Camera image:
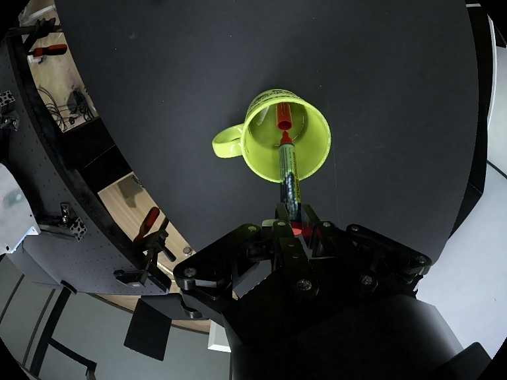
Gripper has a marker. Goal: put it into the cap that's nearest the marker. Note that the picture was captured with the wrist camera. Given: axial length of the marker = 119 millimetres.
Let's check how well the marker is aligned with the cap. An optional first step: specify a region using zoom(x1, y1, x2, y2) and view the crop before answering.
zoom(230, 80, 330, 180)
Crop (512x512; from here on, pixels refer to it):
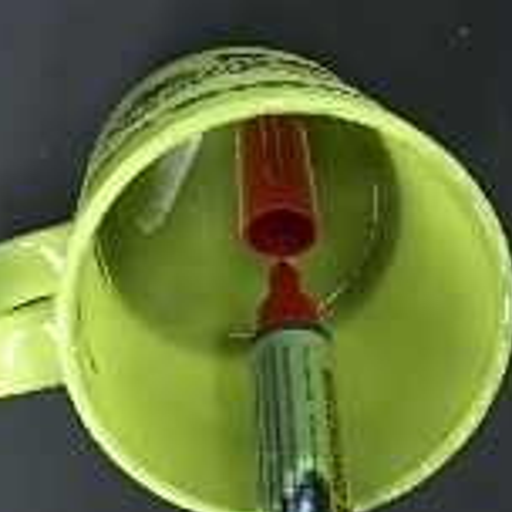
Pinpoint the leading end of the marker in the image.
(282, 259)
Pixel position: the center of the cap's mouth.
(280, 232)
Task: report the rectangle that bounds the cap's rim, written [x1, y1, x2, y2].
[247, 209, 313, 254]
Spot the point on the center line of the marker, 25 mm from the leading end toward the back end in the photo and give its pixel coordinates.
(290, 339)
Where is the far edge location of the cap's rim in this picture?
(282, 254)
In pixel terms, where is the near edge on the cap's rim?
(278, 209)
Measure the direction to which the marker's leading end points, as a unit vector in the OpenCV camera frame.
[0.04, -0.85, 0.52]
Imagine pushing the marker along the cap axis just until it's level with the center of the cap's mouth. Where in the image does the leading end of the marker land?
(280, 237)
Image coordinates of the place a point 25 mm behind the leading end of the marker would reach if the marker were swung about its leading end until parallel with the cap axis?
(289, 348)
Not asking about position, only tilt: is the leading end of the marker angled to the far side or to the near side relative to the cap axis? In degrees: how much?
6° to the far side
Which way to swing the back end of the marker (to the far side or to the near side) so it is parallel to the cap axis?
Far side
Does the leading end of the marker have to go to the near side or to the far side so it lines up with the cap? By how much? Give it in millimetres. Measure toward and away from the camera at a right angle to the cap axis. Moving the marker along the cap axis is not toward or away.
1.6 mm to the near side
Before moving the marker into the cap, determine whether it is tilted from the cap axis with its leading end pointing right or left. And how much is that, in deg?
1° left
